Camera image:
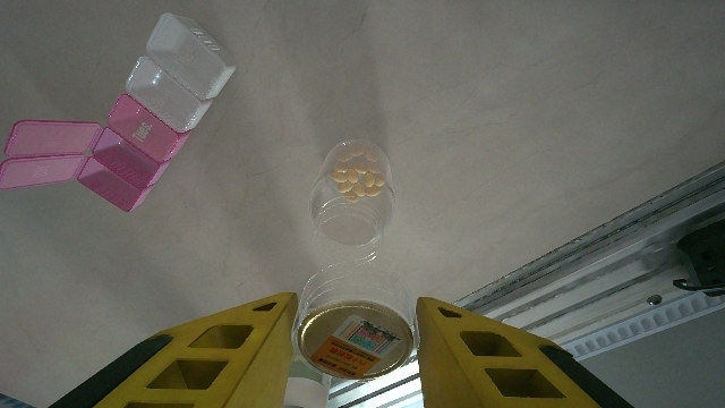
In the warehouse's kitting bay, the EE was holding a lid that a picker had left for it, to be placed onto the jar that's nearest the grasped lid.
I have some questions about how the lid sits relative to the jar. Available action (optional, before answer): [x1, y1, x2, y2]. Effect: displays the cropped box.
[230, 170, 460, 400]
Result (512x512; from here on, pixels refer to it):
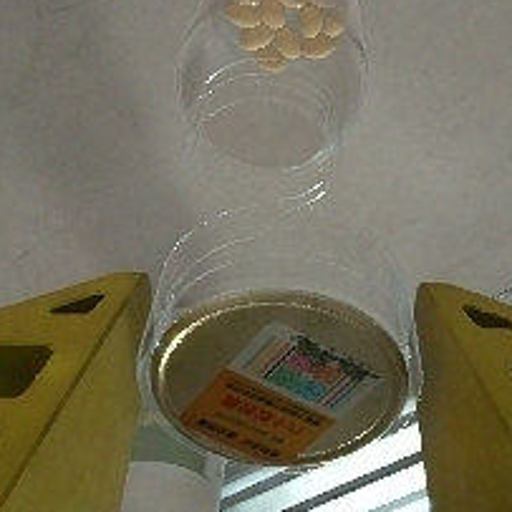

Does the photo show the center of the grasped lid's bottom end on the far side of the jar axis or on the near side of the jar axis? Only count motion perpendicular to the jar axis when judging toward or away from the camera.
near side

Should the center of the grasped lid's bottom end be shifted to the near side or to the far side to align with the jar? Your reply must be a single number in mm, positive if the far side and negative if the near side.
1.7

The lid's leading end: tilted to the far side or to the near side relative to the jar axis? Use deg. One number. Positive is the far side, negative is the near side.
2

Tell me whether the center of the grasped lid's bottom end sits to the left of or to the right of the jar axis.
right
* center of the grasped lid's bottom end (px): (283, 302)
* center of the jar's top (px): (261, 161)
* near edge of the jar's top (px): (266, 93)
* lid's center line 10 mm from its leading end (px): (280, 357)
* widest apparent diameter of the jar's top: 158 px
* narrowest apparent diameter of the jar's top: 128 px
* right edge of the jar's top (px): (339, 169)
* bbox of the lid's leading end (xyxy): [159, 202, 409, 386]
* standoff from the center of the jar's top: 38.2 mm
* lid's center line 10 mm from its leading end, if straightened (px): (280, 358)
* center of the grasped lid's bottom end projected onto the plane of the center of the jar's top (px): (292, 157)
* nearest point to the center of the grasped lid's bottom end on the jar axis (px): (241, 306)
